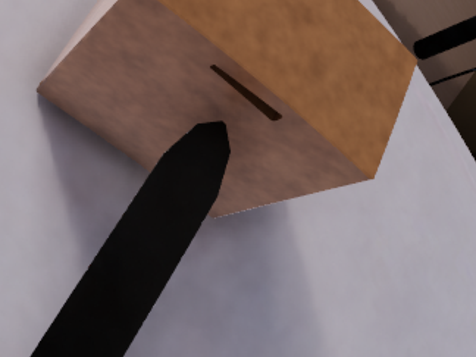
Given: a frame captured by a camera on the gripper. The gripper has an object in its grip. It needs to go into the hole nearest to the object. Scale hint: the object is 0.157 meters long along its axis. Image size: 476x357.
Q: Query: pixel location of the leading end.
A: [223, 122]

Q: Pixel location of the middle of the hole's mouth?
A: [244, 93]

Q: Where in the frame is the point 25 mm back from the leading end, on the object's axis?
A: [169, 208]

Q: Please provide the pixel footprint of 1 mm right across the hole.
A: 4.6

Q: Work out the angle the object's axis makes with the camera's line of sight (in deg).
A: 61

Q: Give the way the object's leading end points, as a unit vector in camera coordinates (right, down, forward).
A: [0.53, -0.82, 0.20]

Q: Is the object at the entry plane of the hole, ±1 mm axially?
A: no

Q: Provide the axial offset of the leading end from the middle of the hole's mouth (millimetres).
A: 3.1

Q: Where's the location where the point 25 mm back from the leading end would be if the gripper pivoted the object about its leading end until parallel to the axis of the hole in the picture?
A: [175, 211]

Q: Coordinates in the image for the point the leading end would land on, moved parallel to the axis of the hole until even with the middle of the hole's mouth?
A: [229, 112]

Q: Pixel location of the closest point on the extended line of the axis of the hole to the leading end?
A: [238, 104]

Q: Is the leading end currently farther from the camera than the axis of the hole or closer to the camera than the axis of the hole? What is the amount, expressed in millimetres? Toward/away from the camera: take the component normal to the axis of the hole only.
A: 10.2 mm farther

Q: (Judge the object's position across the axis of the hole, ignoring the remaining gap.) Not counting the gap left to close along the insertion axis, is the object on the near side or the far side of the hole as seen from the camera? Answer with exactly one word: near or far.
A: far

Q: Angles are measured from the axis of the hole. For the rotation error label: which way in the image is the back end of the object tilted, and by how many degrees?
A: Left, 4°

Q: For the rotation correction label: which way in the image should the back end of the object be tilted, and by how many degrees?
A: Right, 4°

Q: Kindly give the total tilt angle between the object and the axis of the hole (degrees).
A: 4
